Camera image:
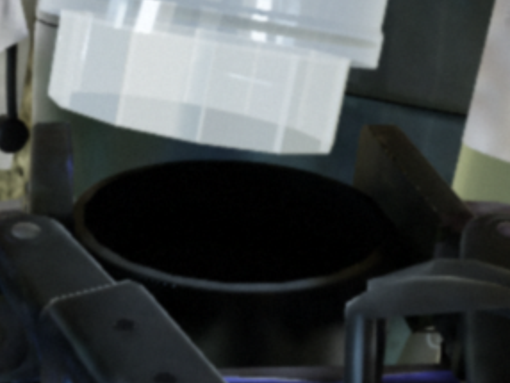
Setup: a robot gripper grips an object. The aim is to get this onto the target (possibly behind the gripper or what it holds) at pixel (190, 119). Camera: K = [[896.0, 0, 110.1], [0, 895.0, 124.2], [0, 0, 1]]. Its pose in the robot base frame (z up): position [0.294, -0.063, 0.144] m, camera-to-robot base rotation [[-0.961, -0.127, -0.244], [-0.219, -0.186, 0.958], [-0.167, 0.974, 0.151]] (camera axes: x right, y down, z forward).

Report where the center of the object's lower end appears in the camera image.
(230, 213)
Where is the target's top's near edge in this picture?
(180, 140)
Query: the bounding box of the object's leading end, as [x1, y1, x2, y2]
[69, 158, 398, 291]
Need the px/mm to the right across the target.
5.9
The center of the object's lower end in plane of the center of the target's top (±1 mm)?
no
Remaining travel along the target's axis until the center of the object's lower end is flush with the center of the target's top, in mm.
14.7 mm
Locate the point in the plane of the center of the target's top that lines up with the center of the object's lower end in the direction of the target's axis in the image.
(246, 130)
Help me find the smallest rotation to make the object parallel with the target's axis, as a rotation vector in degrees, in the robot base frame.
[7, 11, 0]
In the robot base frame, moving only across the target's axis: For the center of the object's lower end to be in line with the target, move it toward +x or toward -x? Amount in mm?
+x, 8.9 mm
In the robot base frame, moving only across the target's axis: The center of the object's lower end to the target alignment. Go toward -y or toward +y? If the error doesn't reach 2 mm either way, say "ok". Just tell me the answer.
+y
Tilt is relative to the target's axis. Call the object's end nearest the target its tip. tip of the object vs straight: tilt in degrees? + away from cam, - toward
-10°
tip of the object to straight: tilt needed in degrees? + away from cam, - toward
+10°
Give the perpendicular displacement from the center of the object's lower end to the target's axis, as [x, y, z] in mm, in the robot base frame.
[8.9, 3.9, 0.0]
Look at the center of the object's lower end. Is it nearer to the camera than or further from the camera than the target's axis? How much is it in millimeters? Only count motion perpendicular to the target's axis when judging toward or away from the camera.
Unclear from this view: probably between 6.0 mm nearer and 4.0 mm further. I'd look again from closer, or from another side.
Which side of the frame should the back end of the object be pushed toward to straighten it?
Left
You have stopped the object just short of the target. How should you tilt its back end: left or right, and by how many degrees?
Left, 8°
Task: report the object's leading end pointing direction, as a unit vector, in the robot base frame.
[0.19, -0.12, -0.97]
